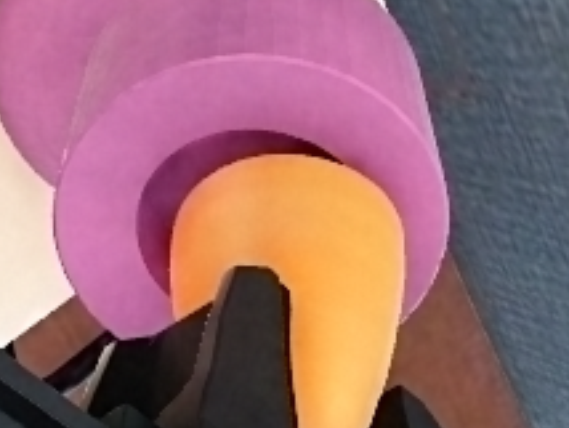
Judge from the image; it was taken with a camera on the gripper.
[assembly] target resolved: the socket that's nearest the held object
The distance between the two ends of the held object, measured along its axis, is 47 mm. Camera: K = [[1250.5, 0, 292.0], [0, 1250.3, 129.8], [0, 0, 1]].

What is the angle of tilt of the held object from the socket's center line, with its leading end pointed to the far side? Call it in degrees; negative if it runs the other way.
-5
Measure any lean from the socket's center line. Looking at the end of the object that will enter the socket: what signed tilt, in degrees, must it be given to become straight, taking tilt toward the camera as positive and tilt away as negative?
-5°
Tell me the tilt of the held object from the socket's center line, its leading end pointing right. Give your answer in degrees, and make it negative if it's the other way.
1
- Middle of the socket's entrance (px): [251, 232]
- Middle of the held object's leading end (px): [286, 244]
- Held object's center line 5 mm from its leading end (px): [286, 266]
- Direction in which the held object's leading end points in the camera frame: [0.00, -0.58, 0.81]
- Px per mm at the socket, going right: 6.3
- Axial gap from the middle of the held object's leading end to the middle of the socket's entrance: 3 mm
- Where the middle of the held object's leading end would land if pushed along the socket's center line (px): [285, 231]
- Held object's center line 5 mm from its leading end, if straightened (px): [286, 263]
